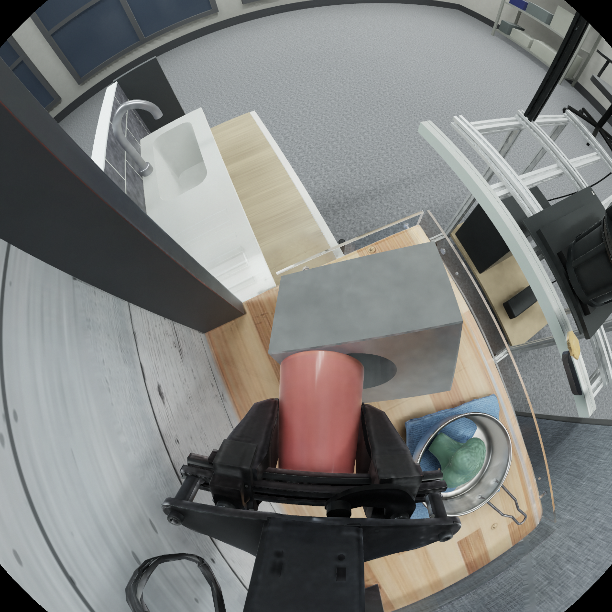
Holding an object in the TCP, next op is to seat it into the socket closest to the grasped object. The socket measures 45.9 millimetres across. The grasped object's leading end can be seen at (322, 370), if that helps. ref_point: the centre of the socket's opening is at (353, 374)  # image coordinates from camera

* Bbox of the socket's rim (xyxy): [310, 353, 396, 389]
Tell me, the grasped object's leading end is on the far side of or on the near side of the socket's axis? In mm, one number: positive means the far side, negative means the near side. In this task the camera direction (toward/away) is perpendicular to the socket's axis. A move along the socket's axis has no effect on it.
-6.9
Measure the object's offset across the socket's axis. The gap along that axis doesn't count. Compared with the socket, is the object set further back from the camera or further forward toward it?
Further forward
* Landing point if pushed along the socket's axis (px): (322, 368)
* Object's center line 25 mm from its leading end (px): (319, 417)
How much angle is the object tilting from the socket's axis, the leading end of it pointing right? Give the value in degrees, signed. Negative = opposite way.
0
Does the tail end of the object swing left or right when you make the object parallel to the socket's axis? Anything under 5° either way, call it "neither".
neither
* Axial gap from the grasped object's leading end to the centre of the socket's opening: 1.2 mm
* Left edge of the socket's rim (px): (310, 373)
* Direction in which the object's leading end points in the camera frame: [0.08, -0.78, 0.62]
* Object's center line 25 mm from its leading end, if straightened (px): (319, 417)
